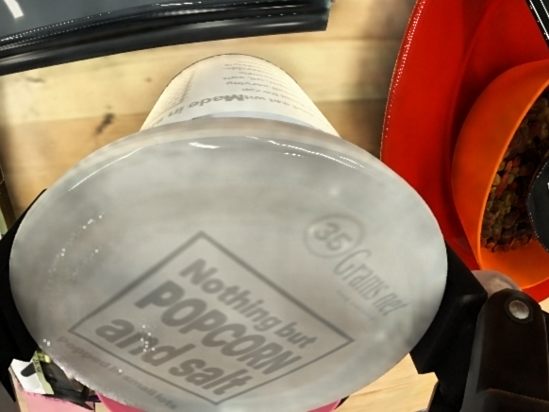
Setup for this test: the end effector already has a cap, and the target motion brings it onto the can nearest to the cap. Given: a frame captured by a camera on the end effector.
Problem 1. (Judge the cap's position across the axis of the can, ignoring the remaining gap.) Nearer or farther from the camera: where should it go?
farther
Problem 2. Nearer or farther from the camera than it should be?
nearer
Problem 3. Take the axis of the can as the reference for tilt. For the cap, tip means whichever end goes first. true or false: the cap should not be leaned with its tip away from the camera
false
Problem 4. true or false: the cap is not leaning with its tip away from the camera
true
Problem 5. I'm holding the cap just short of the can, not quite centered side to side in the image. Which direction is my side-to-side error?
Leftward.
